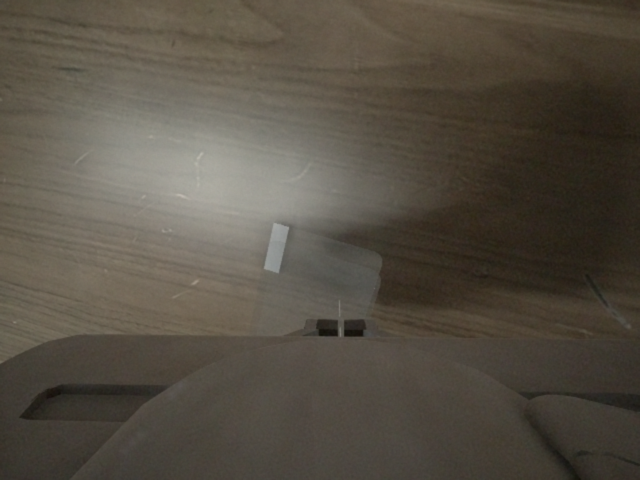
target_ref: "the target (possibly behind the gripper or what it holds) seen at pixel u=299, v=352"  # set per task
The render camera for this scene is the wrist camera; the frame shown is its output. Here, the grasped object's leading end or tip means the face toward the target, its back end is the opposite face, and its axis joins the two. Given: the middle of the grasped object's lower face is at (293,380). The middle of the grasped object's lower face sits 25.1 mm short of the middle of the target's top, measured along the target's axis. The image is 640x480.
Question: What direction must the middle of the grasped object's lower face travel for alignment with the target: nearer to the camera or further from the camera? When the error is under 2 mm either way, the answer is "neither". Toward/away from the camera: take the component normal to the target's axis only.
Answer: neither
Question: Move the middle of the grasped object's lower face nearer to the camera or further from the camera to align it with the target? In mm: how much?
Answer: Nearer, 0.4 mm
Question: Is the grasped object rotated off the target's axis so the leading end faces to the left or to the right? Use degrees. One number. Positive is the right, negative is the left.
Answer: 4
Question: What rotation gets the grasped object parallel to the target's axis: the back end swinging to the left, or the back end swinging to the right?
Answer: Right
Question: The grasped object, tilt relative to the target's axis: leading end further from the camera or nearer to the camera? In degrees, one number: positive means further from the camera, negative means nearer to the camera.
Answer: 1
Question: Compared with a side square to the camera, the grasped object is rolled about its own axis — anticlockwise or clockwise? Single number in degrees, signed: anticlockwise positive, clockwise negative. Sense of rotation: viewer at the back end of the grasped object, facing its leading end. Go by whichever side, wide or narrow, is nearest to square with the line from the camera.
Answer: 11
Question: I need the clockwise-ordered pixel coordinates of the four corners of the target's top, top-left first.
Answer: (273,221), (386,253), (320,459), (231,429)
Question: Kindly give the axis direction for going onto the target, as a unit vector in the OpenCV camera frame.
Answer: [0.18, -0.30, 0.94]
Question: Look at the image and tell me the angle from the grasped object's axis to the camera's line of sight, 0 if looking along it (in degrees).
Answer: 39°
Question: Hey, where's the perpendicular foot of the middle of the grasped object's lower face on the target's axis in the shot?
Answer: (288,378)
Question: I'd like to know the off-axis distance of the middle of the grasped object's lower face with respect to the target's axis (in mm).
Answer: 2.8 mm
